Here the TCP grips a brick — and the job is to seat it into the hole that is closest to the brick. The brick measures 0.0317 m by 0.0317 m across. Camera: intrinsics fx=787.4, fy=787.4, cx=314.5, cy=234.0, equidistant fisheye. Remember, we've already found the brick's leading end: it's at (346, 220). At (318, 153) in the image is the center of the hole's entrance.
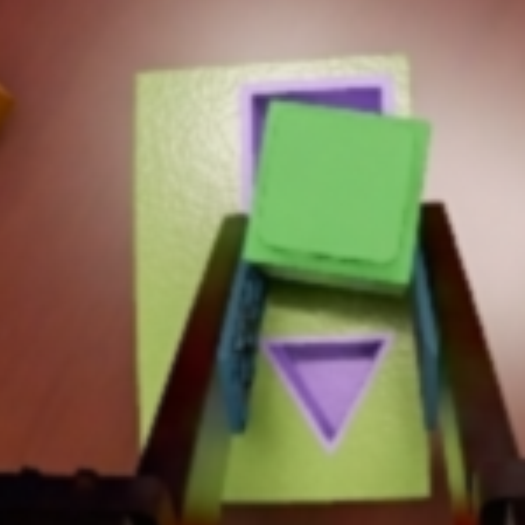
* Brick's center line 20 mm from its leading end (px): (342, 205)
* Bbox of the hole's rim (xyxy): [251, 86, 388, 222]
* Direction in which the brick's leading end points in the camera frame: [0.08, 0.13, 0.99]
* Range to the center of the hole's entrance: 19.1 cm
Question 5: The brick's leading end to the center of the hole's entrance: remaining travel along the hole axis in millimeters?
Hard to tell from nearly end-on: about 0 to 13 mm. A look from the side would settle it.
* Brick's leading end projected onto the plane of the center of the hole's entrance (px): (346, 220)
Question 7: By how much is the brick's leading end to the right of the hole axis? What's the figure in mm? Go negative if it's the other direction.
7
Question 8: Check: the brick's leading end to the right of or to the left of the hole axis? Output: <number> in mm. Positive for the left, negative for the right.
-7
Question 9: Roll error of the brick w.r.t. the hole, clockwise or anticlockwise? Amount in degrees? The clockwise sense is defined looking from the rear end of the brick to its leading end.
11.1 deg clockwise
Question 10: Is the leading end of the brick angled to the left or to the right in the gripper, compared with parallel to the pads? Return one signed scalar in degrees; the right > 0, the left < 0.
0.1
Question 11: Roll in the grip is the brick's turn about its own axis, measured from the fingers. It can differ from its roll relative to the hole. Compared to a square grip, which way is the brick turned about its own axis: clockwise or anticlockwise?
Clockwise
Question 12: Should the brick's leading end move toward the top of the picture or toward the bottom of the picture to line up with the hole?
Up
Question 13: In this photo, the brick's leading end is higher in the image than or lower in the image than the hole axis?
Lower
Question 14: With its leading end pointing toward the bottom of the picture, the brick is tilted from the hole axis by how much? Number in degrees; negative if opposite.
0.9
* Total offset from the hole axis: 18 mm
